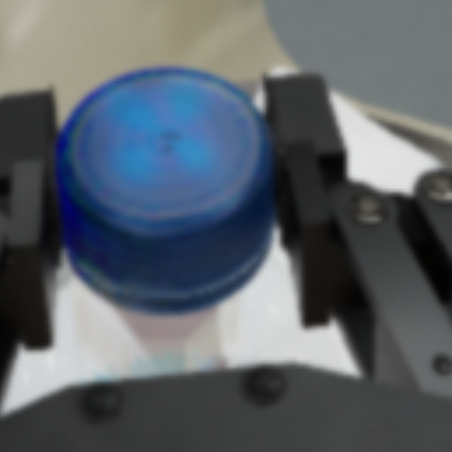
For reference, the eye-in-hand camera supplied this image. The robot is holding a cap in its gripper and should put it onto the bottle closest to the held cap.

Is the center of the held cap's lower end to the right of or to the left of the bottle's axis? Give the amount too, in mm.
Right, 2 mm
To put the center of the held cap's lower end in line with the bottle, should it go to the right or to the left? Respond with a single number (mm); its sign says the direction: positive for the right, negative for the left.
-2
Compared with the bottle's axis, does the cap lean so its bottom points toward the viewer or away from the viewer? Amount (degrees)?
Toward, 7°
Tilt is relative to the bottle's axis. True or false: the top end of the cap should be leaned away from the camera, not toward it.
False
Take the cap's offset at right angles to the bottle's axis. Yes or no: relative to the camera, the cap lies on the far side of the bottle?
Yes
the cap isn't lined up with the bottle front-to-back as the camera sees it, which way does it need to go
forward, toward the camera
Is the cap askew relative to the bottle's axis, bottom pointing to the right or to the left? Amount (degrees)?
0°
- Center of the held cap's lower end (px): [168, 222]
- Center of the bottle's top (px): [156, 268]
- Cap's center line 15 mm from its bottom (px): [165, 151]
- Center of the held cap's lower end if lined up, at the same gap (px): [155, 234]
